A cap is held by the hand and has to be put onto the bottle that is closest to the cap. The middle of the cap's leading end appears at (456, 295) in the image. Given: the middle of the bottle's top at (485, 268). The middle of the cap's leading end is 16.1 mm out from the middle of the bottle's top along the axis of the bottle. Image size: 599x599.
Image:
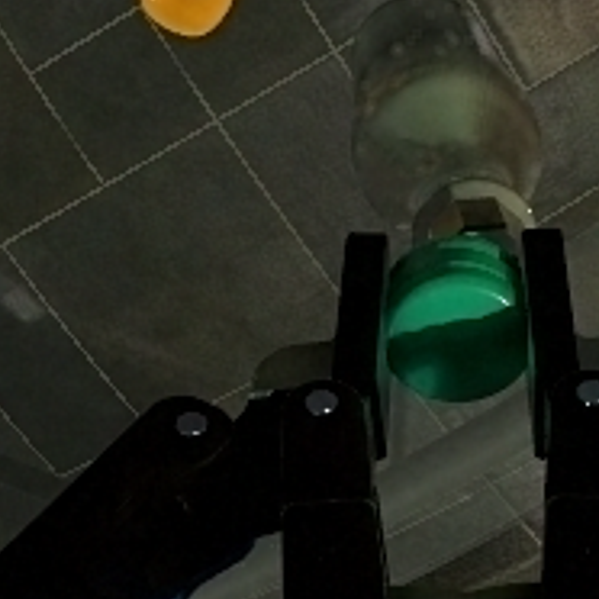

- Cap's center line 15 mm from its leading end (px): (458, 339)
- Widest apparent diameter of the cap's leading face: 145 px
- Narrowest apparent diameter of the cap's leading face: 122 px
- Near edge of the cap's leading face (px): (437, 234)
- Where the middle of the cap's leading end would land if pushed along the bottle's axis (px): (446, 257)
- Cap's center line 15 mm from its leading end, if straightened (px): (467, 336)
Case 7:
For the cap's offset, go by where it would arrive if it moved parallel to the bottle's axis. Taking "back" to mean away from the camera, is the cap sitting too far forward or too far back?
too far forward
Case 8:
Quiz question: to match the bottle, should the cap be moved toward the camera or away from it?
Away from it
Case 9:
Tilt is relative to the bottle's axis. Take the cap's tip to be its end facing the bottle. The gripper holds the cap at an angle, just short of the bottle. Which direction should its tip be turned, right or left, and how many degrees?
Left, 6 degrees
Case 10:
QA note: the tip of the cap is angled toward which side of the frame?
Right
